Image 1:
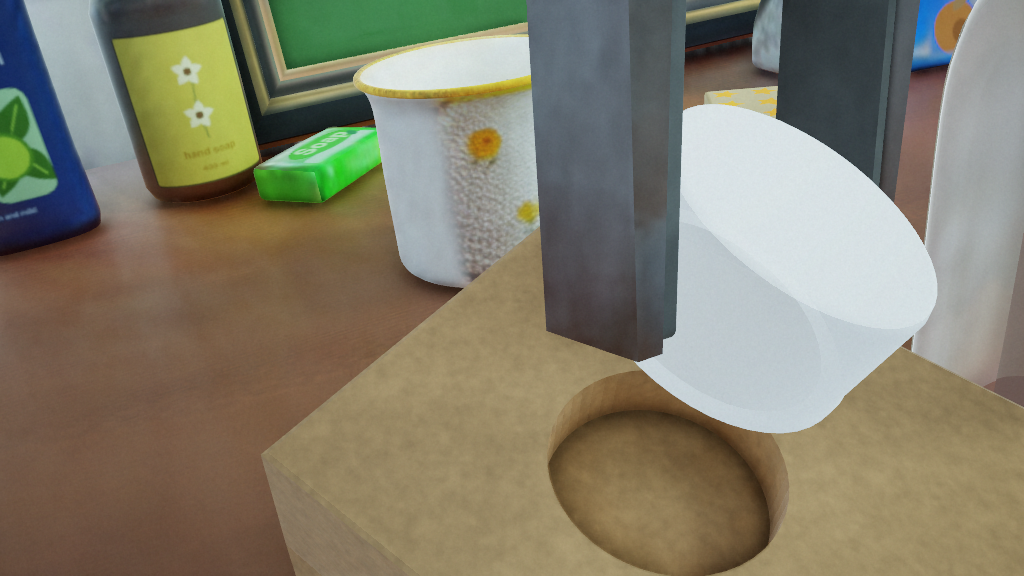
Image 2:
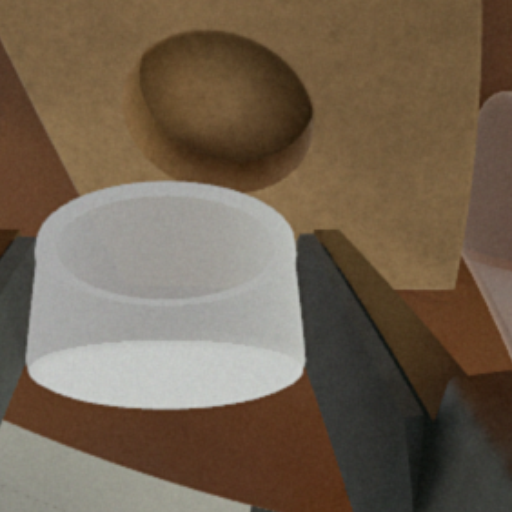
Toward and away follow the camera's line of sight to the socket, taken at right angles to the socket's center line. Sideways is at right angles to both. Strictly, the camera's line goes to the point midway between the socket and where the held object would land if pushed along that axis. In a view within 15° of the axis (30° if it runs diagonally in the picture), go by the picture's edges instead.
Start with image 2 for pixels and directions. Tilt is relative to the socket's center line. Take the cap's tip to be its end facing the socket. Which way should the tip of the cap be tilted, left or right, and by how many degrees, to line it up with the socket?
Right, 17.7 degrees
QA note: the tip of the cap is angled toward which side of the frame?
Left
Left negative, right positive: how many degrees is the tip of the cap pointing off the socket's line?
-17.7°
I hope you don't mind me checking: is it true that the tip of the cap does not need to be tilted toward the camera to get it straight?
Yes
